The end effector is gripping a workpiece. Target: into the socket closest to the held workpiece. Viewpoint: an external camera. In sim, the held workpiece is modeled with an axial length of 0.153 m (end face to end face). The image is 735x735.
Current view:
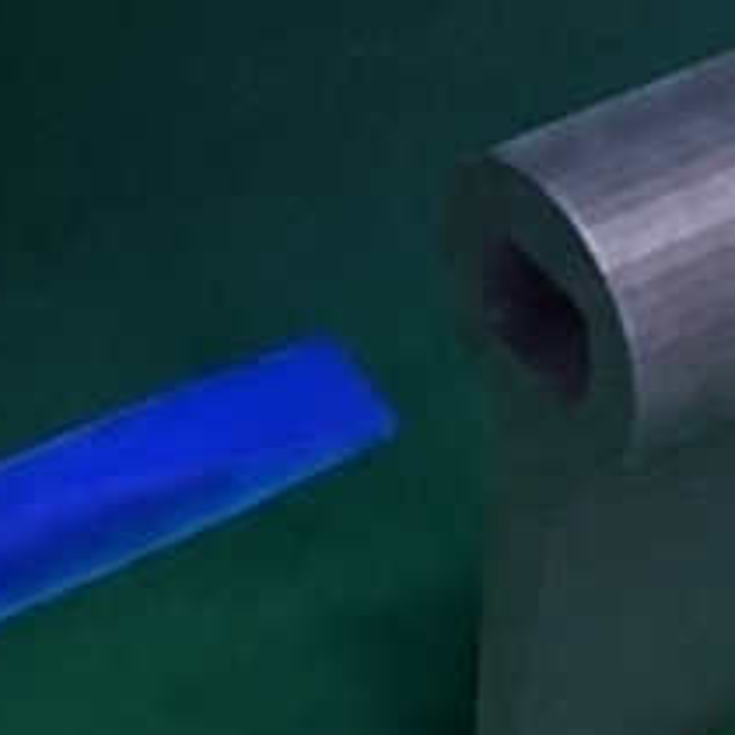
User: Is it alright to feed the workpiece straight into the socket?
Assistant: Yes. It's lined up and straight, so guide it straight in.
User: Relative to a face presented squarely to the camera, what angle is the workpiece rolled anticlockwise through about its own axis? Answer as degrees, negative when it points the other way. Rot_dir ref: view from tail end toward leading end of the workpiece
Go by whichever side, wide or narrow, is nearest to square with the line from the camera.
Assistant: 33
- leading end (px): [363, 382]
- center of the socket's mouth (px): [535, 319]
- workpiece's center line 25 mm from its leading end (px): [14, 535]
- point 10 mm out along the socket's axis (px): [409, 374]
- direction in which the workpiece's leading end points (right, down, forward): [0.78, -0.44, 0.45]
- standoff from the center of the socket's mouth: 13.1 mm
